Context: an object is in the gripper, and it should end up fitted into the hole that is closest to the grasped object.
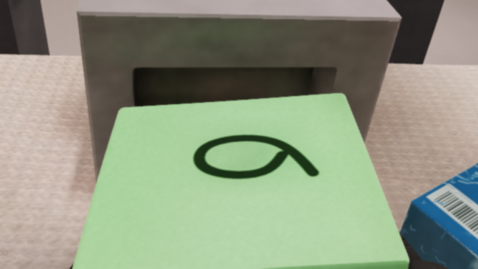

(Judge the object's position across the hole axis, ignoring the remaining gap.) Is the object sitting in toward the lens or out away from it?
in
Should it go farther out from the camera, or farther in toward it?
Farther out from the camera, 8 mm.
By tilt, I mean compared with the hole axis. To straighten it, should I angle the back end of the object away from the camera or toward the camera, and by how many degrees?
Away from the camera, 6 degrees
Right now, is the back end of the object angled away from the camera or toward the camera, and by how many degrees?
Toward the camera, 6 degrees
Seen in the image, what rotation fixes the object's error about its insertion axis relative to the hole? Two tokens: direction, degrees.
clockwise 7
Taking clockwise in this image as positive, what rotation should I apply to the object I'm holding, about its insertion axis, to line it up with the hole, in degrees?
+7°
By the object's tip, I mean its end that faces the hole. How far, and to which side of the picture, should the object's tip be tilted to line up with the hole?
6° to the left
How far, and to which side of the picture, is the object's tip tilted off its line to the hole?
6° to the right
